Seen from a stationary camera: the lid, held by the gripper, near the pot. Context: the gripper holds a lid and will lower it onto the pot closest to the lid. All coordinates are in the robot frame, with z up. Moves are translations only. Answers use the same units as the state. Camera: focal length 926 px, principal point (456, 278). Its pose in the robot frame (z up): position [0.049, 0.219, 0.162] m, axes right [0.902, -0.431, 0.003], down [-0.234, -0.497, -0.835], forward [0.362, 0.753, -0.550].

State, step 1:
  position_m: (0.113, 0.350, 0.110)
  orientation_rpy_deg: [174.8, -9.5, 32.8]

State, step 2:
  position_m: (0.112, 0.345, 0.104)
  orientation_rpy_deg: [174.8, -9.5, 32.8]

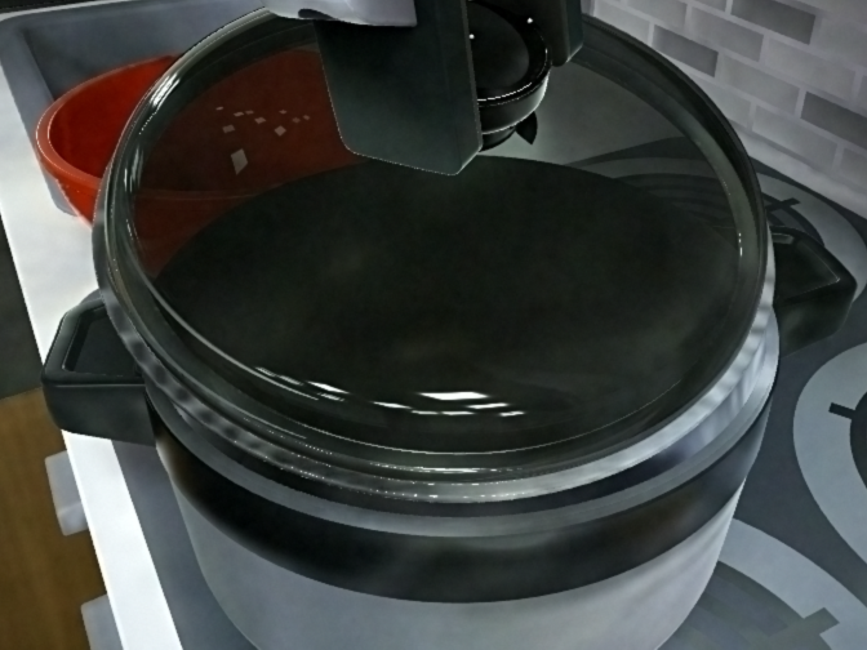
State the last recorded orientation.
[174.8, -9.5, 32.8]

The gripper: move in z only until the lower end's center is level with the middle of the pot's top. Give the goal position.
(0.112, 0.345, 0.085)

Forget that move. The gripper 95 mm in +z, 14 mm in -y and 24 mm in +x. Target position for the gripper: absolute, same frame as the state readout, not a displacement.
(0.136, 0.331, 0.199)

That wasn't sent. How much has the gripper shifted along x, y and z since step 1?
(-0.001, -0.005, -0.006)
